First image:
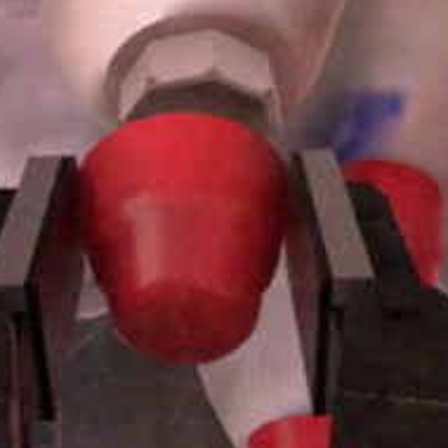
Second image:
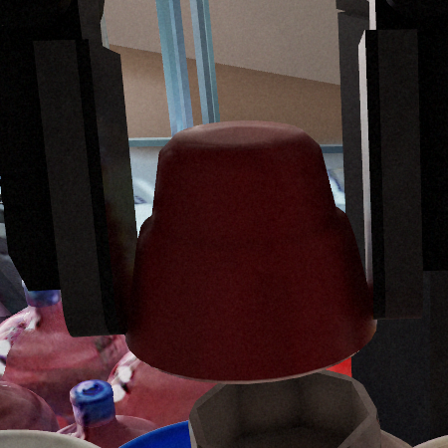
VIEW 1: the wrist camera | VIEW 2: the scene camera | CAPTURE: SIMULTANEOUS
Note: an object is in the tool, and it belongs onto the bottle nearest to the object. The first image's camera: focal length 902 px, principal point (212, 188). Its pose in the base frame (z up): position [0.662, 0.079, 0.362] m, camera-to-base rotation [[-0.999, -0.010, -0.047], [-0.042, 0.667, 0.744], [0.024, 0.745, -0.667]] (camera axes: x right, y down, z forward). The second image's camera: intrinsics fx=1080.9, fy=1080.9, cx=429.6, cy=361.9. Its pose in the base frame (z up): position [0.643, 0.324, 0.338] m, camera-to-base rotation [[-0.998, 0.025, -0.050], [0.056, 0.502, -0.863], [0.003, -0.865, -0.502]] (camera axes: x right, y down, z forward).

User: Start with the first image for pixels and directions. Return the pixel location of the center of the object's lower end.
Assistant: (183, 192)
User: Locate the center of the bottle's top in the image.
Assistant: (202, 135)
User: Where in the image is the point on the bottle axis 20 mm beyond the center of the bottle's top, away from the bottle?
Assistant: (204, 224)
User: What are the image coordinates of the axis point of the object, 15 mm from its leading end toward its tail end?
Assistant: (184, 260)
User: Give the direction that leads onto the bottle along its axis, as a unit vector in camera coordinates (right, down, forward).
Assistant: [-0.02, -0.75, 0.67]
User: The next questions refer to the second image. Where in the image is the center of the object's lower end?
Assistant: (253, 332)
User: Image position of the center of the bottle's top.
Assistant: (283, 411)
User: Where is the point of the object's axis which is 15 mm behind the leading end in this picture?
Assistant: (246, 231)
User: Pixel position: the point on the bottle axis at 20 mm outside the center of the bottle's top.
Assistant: (274, 289)
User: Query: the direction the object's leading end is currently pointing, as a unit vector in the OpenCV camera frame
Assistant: [0.00, 0.90, 0.43]
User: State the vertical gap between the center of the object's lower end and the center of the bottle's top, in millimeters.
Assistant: 13.4 mm
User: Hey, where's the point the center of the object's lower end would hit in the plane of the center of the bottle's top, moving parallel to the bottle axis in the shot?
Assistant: (260, 411)
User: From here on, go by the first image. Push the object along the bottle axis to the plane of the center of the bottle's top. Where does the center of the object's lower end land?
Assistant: (183, 134)
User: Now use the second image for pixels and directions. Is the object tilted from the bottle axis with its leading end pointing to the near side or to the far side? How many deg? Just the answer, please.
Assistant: near side, 5°
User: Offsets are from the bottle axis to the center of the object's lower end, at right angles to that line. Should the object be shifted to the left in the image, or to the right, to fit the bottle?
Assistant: It should be shifted to the right.
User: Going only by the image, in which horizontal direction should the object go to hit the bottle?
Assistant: Rightward
